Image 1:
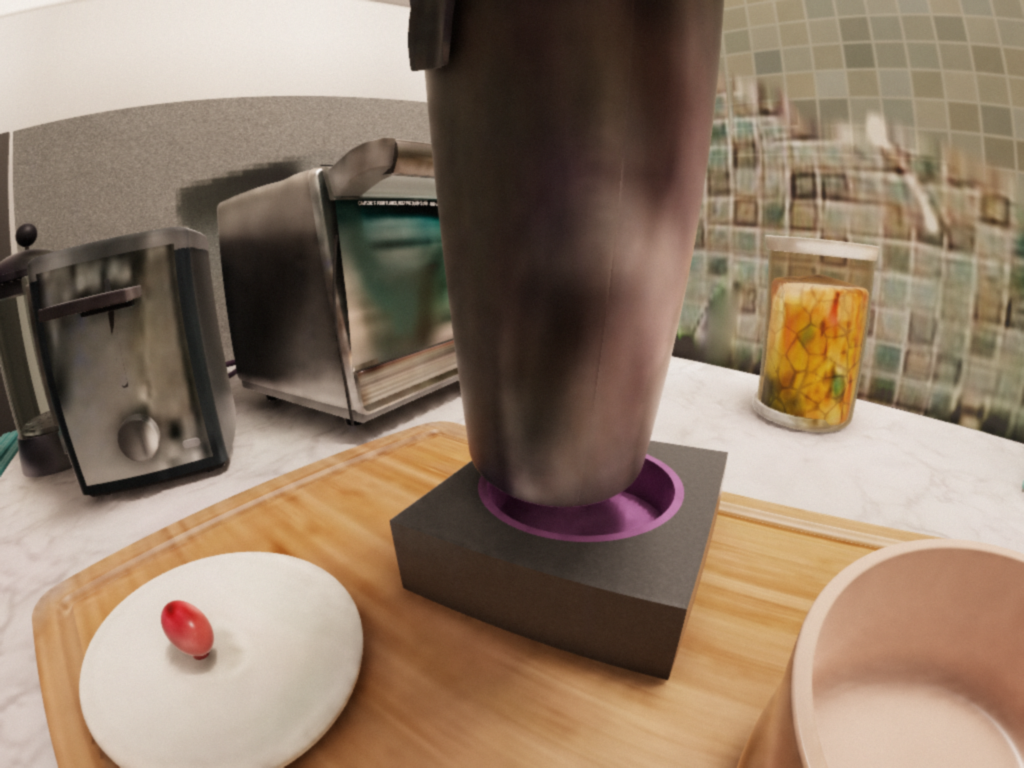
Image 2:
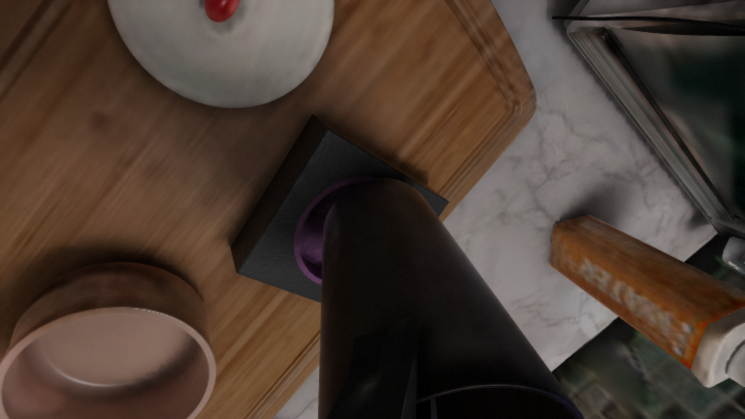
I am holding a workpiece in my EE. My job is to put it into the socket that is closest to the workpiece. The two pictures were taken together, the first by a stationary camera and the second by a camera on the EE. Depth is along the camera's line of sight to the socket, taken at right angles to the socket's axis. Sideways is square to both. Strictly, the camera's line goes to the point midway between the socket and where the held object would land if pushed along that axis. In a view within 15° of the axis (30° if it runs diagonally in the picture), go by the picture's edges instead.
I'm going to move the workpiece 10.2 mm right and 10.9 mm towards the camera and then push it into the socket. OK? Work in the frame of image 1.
No. Tilt the workpiece's tail end 4° left and 14° away from the camera, pivoting on its leading end. Then make that move, and push it straight in.
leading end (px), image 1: (556, 448)
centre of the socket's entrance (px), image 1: (580, 482)
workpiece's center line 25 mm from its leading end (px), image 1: (559, 398)
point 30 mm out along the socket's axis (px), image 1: (582, 412)
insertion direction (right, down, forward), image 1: [0.04, 0.95, 0.30]
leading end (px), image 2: (377, 228)
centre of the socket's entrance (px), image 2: (353, 235)
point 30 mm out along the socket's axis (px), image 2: (370, 257)
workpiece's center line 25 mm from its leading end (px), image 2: (383, 248)
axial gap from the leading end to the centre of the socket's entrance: 9.8 mm
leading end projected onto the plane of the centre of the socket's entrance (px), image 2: (371, 221)
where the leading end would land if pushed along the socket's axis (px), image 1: (556, 469)
